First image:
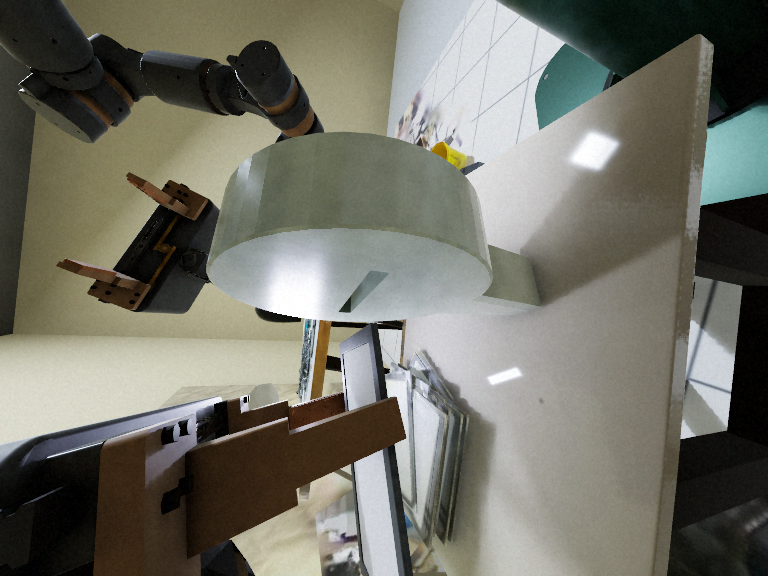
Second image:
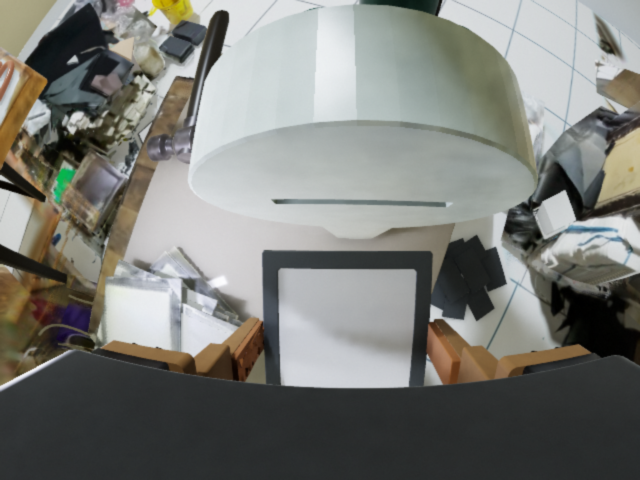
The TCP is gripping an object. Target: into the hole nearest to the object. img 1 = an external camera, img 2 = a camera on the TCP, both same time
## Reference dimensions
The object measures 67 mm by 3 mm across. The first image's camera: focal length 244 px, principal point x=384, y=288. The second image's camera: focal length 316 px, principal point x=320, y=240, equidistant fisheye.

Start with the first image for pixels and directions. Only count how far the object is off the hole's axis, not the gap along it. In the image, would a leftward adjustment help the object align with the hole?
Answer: No

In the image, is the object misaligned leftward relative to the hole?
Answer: Yes

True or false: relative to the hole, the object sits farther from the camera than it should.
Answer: True

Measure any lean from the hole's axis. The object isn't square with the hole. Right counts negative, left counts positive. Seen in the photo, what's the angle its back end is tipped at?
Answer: -7.8°

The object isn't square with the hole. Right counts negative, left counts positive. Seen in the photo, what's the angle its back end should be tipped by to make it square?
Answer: 7.8°
